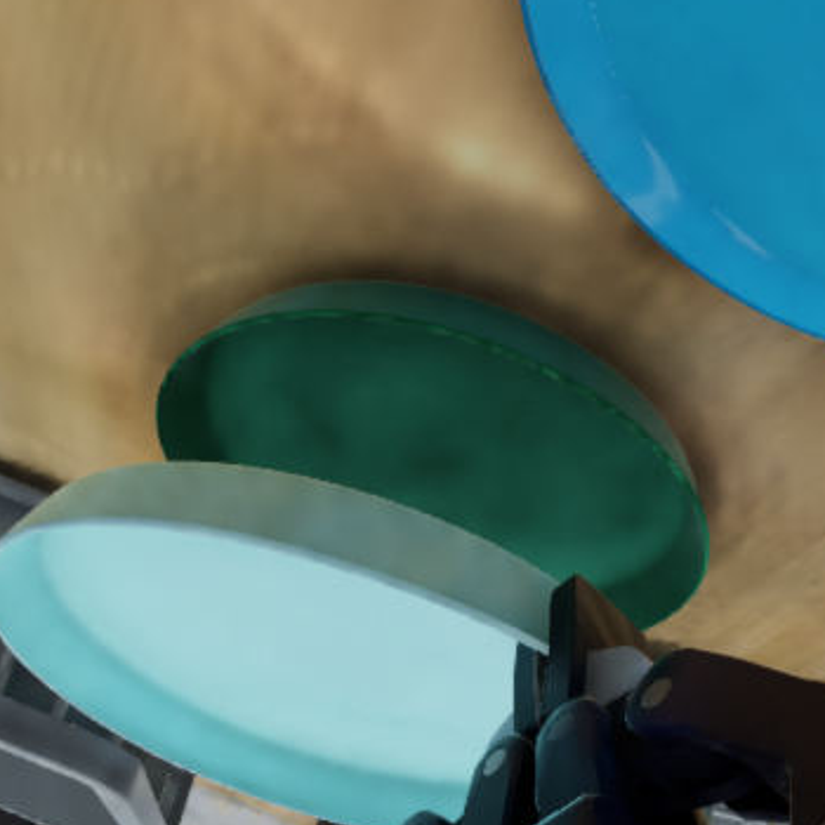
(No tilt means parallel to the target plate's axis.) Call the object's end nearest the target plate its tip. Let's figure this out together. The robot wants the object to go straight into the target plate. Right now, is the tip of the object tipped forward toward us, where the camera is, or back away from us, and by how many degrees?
Back away from us, 3 degrees.
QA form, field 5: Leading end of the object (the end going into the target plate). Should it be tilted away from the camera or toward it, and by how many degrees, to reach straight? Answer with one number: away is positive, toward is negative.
-3°
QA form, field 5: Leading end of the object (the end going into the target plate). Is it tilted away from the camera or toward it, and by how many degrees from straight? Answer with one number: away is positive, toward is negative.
3°
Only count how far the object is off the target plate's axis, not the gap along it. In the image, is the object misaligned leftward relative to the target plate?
Yes
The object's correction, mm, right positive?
10.5 mm
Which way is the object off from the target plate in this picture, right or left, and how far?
Left, 10.5 mm
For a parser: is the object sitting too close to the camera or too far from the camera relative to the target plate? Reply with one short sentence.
It is too close to the camera.
